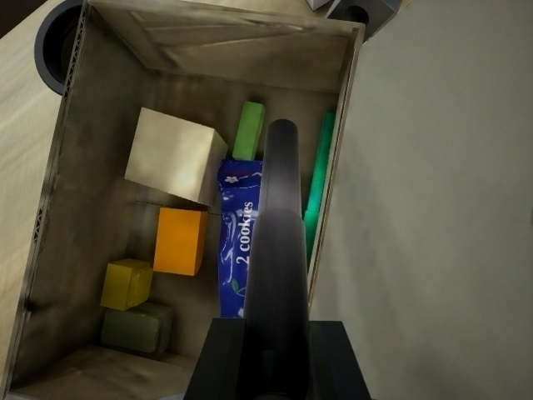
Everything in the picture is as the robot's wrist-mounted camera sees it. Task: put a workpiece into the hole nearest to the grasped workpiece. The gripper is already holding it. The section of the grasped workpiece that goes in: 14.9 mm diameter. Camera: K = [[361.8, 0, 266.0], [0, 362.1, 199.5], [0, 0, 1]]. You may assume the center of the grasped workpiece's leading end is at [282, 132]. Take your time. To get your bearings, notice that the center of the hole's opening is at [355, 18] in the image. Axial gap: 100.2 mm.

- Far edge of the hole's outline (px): [349, 29]
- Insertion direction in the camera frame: [0.44, -0.81, 0.39]
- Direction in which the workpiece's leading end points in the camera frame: [0.05, -0.63, 0.78]
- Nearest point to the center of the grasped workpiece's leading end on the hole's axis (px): [285, 145]
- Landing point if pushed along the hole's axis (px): [355, 4]
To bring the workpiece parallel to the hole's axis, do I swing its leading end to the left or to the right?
Right
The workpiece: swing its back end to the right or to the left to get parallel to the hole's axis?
Left
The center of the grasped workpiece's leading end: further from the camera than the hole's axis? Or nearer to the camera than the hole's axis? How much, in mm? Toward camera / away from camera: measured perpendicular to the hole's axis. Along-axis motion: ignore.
8.0 mm nearer
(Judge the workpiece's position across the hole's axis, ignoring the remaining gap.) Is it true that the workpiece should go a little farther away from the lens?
Yes
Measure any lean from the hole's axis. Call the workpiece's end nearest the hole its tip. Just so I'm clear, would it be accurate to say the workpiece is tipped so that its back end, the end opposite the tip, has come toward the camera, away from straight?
Yes
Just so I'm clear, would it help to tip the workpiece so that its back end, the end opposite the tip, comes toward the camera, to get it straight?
No
